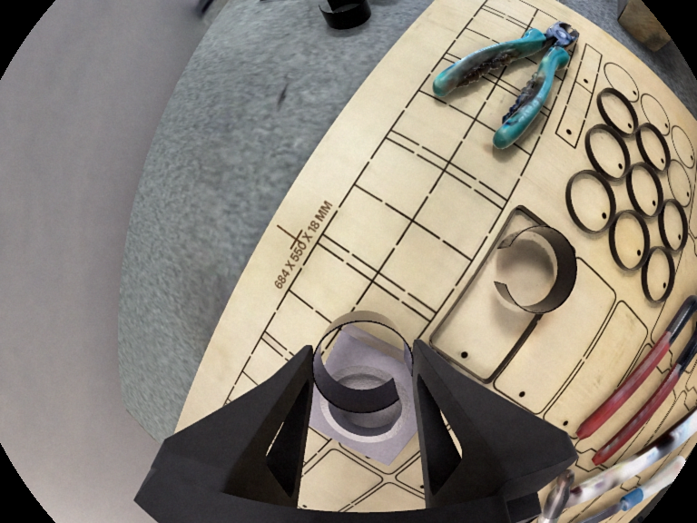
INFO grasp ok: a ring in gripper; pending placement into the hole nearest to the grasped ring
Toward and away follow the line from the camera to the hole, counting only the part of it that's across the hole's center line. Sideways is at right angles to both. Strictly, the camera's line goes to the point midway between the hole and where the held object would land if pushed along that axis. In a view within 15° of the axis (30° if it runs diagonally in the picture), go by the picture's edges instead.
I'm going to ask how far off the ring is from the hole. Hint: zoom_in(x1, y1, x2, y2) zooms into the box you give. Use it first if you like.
zoom_in(200, 193, 530, 523)
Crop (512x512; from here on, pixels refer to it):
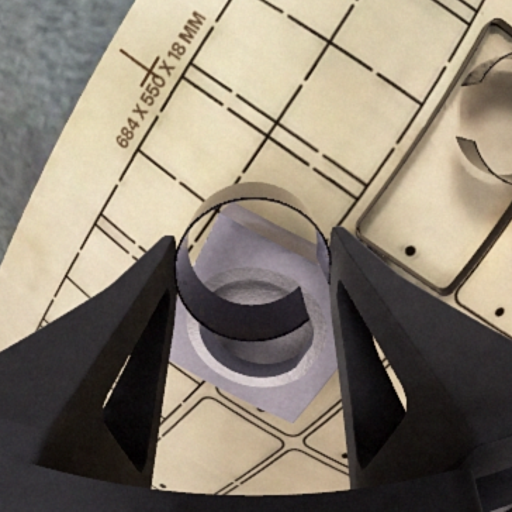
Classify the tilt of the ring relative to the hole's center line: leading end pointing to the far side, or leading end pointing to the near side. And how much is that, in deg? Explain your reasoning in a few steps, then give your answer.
Leading end at (252, 247)
20 mm back along its center line: (252, 270)
If it were straight, that would be at (237, 269)
The difference has a component of 5.8 px to the near side
At about 3.19 px/mm, that's 5.8 / 3.19 = 1.8 mm
Its rear end leans asin(1.8 / 20) = 5° that way, so its leading end points to the far side
Answer: 5° to the far side
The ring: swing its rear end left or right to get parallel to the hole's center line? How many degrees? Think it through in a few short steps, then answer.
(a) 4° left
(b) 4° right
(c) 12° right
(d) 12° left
Leading end at (252, 247)
20 mm back along its center line: (252, 270)
If it were straight, that would be at (237, 269)
The difference has a component of 14.2 px right
At about 3.57 px/mm, that's 14.2 / 3.57 = 4.0 mm
Its rear end leans asin(4.0 / 20) = 12° that way, so its leading end points left
Answer: d
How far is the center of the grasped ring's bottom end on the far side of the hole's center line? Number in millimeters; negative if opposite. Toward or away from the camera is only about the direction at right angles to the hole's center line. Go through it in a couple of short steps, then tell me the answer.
Leading end at (252, 247), hole at (254, 331)
Gap along the axis ≈ 18.4 mm
Pushed straight in, it lands at (263, 231)
Its miss has a component of 94.6 px to the near side
Scale that way ≈ 2.33 px/mm
Offset = 94.6 / 2.33 = 40.6 mm
Answer: -40.6
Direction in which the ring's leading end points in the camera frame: [0.05, 0.01, 1.00]
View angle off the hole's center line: 33°
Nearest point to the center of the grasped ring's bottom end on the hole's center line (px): (243, 356)
